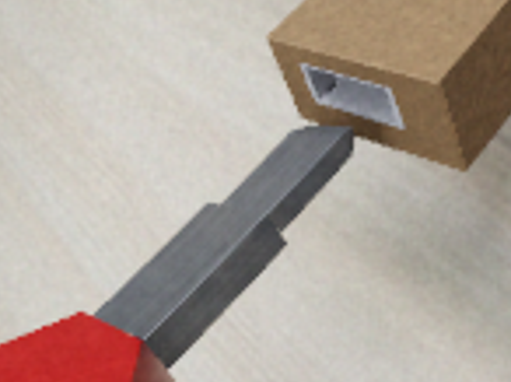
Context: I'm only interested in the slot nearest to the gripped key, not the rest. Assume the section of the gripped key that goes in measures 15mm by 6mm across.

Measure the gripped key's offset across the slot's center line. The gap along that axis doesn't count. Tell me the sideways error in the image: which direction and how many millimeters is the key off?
Right, 1.5 mm
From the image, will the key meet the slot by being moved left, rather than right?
Yes
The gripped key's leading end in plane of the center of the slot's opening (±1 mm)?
No
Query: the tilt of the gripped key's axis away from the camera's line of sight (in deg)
63
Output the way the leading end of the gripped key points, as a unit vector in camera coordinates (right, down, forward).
[0.71, -0.60, 0.37]
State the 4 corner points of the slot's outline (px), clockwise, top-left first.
(305, 66), (385, 89), (398, 125), (319, 101)
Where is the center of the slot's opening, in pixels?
(350, 95)
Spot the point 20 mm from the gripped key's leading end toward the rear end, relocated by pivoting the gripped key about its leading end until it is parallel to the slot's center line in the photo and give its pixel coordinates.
(244, 222)
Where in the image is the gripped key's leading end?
(333, 129)
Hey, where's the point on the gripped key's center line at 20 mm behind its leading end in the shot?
(245, 223)
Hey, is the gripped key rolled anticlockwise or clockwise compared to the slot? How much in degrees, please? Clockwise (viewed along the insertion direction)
16° anticlockwise
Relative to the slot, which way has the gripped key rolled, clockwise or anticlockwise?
Anticlockwise
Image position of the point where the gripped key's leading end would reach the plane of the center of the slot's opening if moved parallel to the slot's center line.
(358, 102)
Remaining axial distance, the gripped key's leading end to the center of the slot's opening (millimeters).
6.1 mm
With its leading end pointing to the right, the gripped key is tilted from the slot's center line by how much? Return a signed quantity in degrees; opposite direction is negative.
-1
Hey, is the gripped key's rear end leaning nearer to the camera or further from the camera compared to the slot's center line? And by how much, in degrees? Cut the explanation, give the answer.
0°
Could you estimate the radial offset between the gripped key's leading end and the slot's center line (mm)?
1.5
